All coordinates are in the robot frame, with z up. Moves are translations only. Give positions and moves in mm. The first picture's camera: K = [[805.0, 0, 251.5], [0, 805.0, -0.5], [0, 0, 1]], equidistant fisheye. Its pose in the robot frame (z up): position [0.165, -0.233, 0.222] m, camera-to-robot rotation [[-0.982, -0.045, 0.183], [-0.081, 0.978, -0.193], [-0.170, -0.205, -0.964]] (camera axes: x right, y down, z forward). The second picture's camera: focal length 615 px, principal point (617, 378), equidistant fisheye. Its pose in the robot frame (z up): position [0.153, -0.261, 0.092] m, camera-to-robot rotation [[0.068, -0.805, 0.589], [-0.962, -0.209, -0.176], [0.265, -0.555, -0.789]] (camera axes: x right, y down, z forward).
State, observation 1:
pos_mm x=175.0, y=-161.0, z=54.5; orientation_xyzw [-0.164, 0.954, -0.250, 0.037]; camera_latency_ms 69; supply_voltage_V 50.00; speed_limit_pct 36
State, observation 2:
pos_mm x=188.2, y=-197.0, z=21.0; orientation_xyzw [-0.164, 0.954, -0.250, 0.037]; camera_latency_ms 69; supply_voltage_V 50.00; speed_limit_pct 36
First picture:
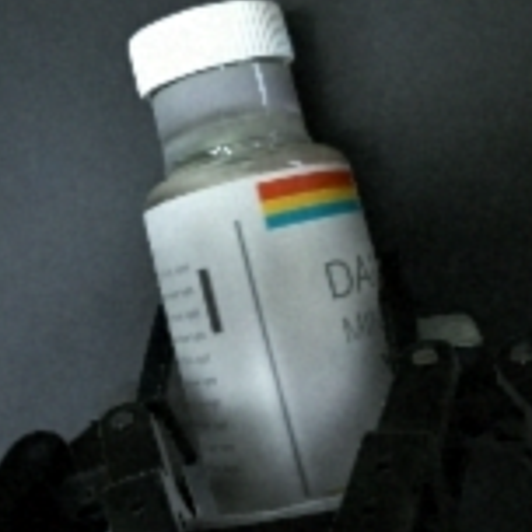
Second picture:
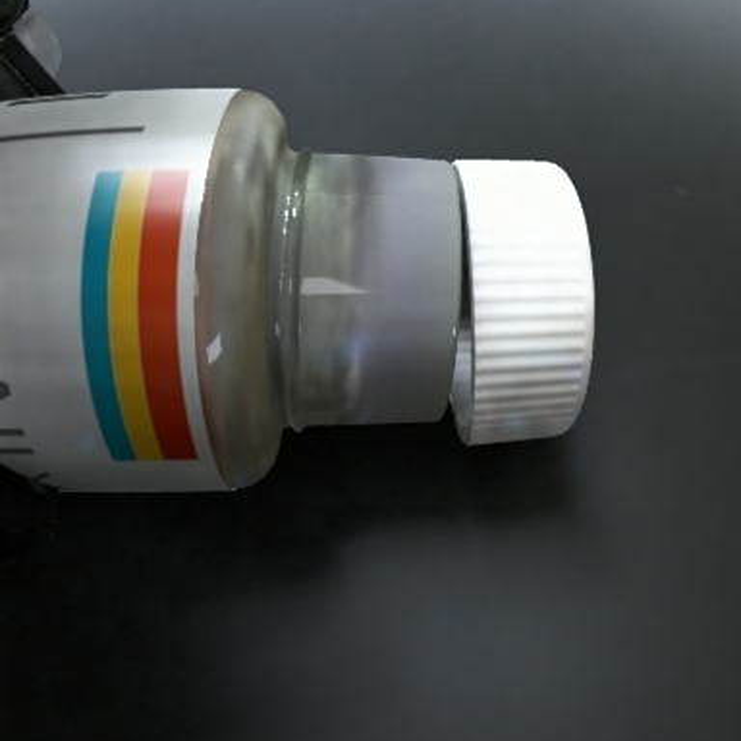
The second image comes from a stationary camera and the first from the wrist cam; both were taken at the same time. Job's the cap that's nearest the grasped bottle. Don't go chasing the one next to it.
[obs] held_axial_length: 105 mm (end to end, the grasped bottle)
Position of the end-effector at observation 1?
x=175.0, y=-161.0, z=54.5
